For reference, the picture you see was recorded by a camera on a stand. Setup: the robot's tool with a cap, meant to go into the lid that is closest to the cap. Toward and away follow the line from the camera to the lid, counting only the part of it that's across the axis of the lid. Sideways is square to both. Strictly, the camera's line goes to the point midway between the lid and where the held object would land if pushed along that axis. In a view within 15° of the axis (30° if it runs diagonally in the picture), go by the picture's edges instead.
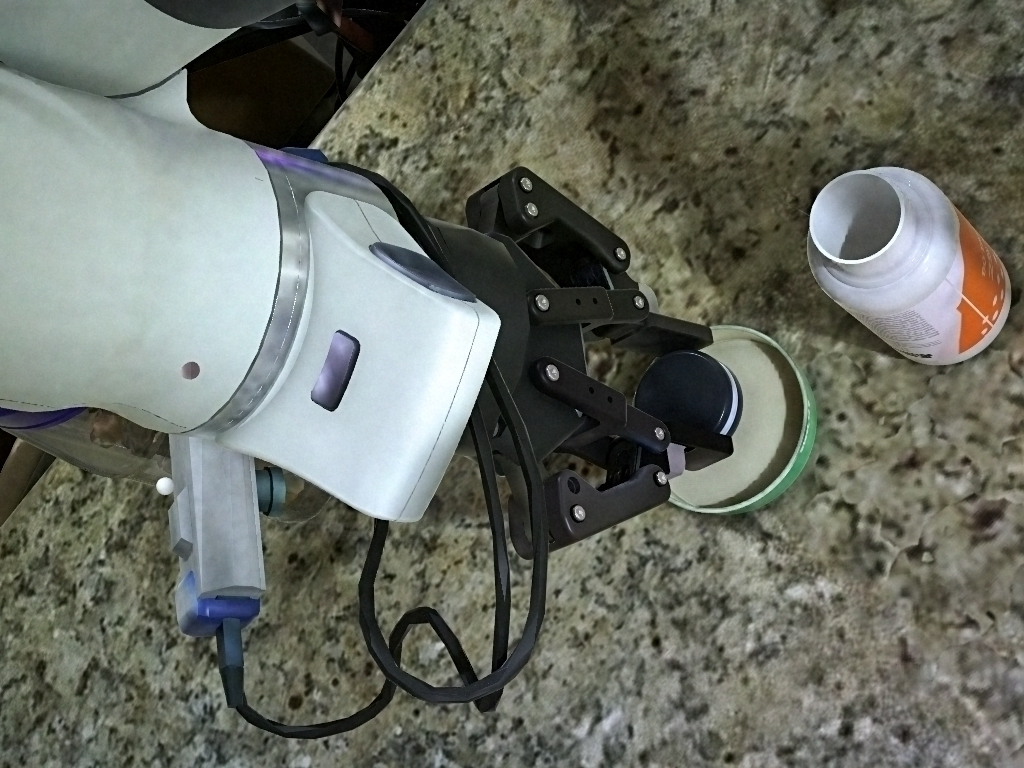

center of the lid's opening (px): [715, 417]
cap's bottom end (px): [695, 407]
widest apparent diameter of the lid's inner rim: 184 px
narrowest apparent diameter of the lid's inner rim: 165 px
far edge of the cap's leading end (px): [655, 386]
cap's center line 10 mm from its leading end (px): [684, 401]
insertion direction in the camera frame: [0.49, 0.22, 0.84]
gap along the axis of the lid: 2.2 mm
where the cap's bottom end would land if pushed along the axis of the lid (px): [697, 409]
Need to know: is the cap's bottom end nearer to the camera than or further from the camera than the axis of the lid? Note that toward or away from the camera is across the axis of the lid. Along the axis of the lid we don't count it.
further
